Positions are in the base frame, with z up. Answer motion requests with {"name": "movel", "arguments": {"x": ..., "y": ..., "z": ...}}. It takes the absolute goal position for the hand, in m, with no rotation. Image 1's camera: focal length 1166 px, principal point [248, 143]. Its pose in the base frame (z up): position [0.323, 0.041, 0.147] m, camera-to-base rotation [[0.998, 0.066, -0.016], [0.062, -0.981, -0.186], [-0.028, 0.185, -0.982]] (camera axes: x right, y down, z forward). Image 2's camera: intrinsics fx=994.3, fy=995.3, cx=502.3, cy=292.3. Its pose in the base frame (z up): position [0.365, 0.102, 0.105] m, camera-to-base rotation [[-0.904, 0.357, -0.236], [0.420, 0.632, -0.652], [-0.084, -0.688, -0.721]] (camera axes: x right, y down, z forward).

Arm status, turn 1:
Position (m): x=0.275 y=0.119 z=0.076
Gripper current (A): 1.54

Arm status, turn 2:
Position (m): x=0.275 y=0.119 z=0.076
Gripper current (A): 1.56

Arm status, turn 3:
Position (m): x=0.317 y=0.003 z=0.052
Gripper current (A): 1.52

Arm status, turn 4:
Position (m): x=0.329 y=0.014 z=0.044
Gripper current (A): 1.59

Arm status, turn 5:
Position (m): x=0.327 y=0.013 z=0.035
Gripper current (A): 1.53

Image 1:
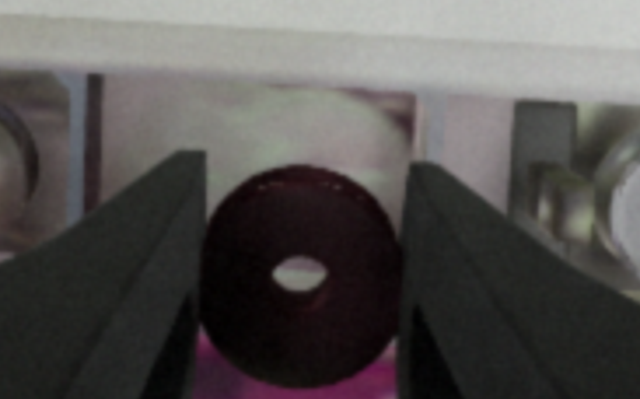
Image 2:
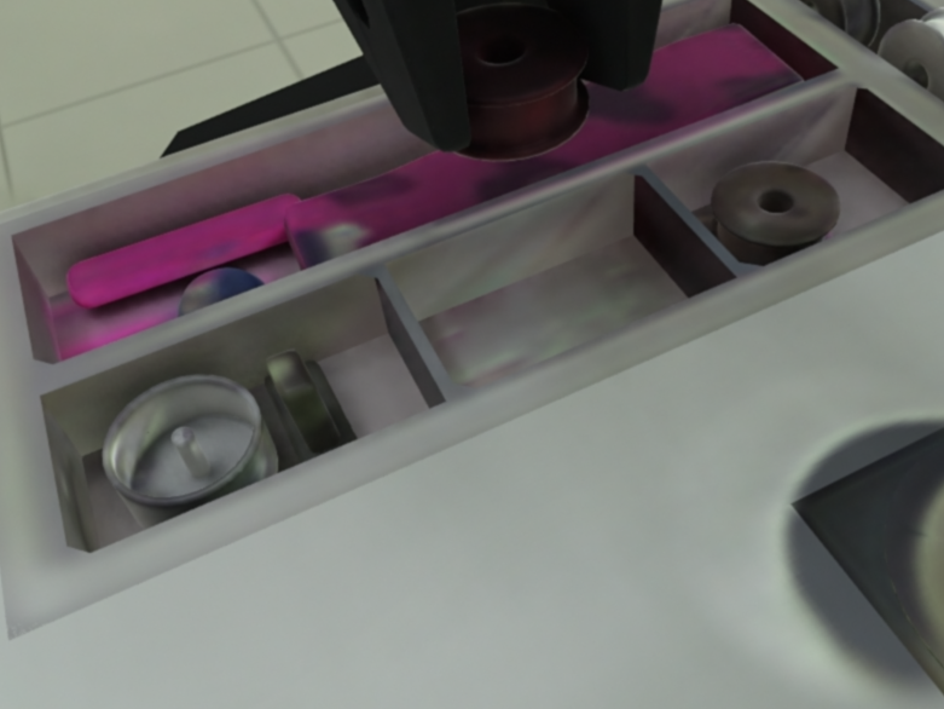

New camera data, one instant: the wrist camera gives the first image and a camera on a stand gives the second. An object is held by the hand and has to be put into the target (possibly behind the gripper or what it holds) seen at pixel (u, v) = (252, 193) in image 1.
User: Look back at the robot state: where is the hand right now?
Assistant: x=0.327 y=0.013 z=0.035

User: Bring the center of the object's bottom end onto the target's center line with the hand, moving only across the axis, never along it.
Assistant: {"name": "movel", "arguments": {"x": 0.321, "y": 0.012, "z": 0.035}}
